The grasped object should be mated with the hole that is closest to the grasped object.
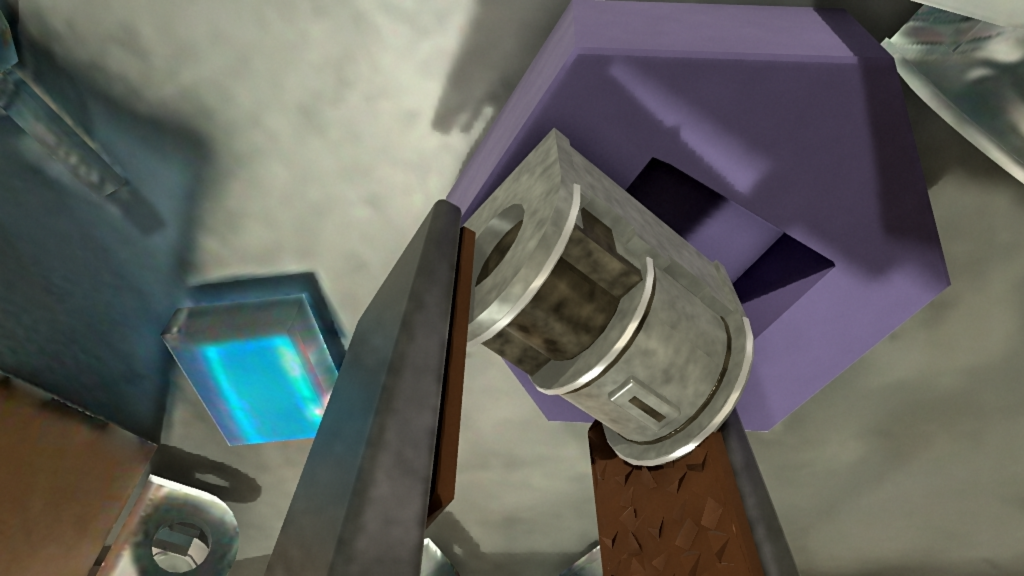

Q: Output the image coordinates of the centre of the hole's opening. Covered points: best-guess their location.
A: [689, 275]

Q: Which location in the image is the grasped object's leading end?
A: [580, 260]

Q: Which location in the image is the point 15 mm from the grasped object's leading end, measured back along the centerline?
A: [589, 317]

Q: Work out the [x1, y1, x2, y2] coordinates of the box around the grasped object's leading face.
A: [435, 126, 724, 368]

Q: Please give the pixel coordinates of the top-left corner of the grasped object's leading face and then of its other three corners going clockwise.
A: [555, 126], [724, 266], [601, 368], [435, 255]

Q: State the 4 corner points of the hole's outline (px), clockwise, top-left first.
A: [655, 153], [837, 264], [716, 374], [547, 286]

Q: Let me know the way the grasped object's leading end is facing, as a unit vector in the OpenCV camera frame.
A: [-0.01, -0.57, 0.82]

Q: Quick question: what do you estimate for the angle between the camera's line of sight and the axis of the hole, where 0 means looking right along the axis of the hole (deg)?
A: 37

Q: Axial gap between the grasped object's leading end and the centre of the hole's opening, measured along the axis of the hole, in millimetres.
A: 5.1 mm

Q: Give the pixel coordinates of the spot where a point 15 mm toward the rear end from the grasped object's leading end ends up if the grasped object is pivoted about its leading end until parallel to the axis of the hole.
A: [583, 321]

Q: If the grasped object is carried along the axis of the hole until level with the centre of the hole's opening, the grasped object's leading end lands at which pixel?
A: [579, 242]

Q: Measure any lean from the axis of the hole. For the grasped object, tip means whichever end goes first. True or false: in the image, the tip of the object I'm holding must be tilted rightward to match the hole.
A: True

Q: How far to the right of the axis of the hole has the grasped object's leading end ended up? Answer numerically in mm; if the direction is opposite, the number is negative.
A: -17.0

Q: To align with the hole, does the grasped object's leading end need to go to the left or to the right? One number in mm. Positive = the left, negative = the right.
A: -17.0

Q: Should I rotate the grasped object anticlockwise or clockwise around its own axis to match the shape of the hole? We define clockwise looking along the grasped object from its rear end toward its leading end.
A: anticlockwise

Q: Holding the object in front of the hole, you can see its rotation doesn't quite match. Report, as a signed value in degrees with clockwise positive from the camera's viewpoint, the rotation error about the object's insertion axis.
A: +9 degrees

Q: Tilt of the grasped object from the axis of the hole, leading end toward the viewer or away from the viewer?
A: away

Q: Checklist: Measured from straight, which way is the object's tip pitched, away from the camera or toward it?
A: The tip is pitched 2° away from the camera.

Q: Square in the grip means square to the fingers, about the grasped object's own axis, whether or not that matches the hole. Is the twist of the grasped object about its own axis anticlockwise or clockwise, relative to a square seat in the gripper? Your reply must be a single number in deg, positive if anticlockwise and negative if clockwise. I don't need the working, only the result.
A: -8

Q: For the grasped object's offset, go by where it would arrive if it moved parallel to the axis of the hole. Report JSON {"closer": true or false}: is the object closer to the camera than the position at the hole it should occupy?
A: {"closer": true}

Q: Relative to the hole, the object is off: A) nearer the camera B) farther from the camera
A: A
